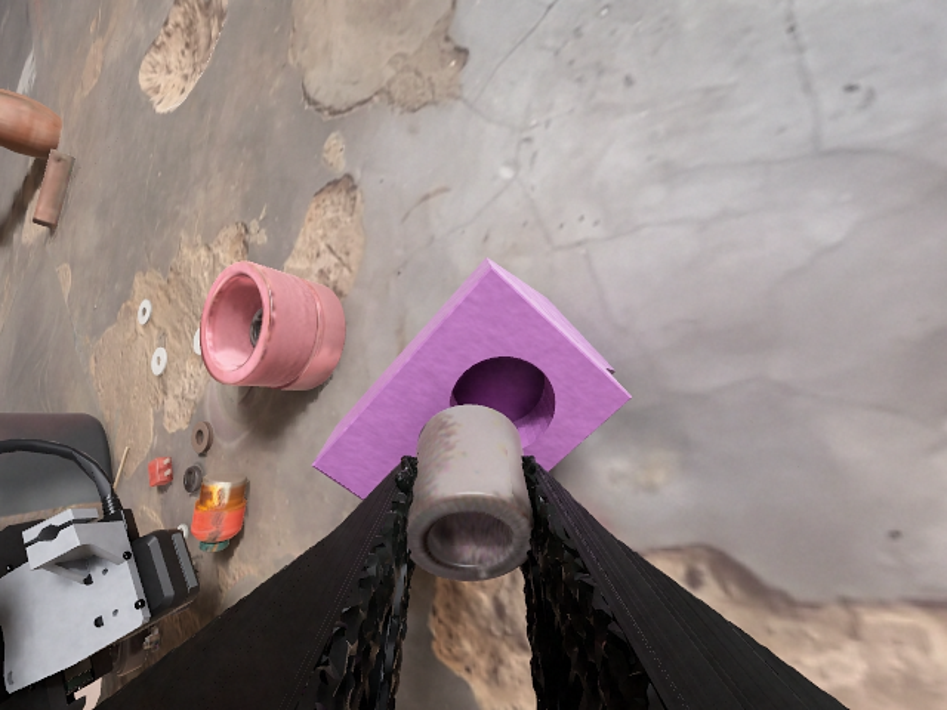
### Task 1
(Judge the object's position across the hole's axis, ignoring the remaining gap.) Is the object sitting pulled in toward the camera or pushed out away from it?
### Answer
Pushed out away from the camera, 3 mm.
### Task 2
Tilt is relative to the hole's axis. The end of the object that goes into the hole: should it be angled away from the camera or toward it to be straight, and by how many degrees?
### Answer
Away from the camera, 9°
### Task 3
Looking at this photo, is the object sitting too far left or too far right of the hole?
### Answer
It's sitting too far left.
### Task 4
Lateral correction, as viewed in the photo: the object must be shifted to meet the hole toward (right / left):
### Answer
Right
